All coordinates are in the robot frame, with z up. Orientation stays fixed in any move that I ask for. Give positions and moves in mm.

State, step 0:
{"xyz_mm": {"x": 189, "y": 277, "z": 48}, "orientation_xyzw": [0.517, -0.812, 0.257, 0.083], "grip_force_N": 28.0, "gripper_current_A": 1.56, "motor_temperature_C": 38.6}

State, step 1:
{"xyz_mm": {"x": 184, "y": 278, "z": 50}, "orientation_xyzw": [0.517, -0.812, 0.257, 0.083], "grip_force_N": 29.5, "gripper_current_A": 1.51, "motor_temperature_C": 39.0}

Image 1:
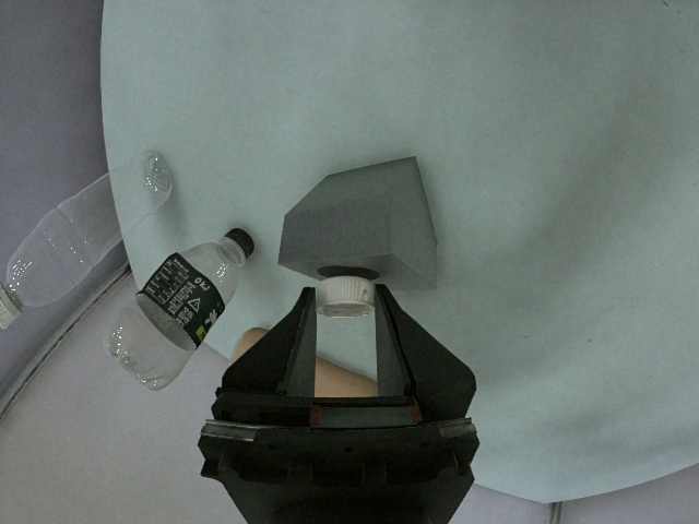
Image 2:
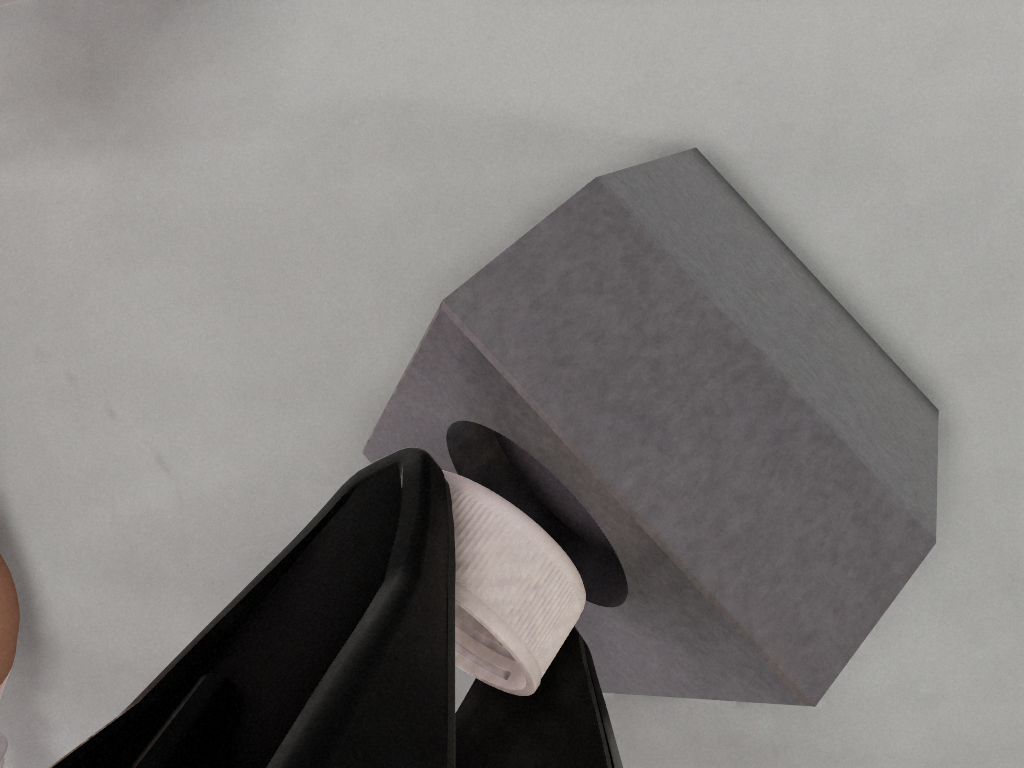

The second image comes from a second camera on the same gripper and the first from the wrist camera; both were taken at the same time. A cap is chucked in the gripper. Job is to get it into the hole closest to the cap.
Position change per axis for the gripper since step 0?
{"x": -5, "y": 1, "z": 2}

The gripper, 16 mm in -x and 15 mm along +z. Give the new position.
{"x": 168, "y": 278, "z": 65}
